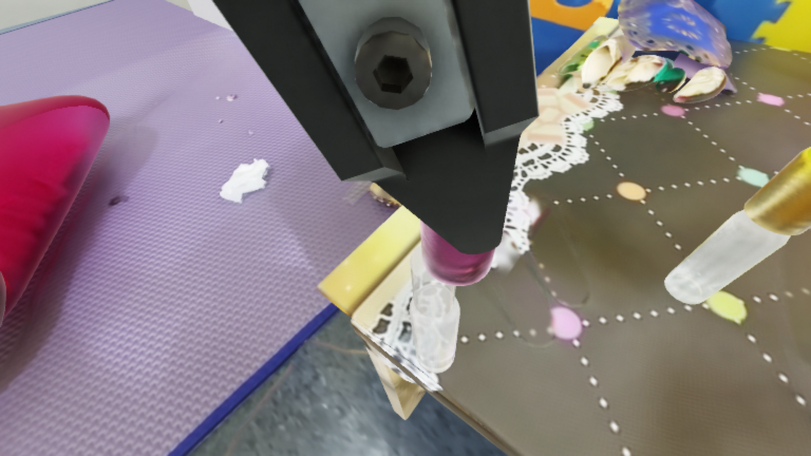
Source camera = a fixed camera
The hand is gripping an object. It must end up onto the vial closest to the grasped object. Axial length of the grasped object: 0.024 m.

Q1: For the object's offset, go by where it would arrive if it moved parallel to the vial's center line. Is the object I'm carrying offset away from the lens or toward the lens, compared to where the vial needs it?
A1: It's offset toward the lens.
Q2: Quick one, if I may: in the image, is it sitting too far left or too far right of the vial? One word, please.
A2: right
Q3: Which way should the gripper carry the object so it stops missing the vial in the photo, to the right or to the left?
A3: It should carry it to the left.
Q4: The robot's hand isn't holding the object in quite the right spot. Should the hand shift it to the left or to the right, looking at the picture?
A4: It should shift it to the left.
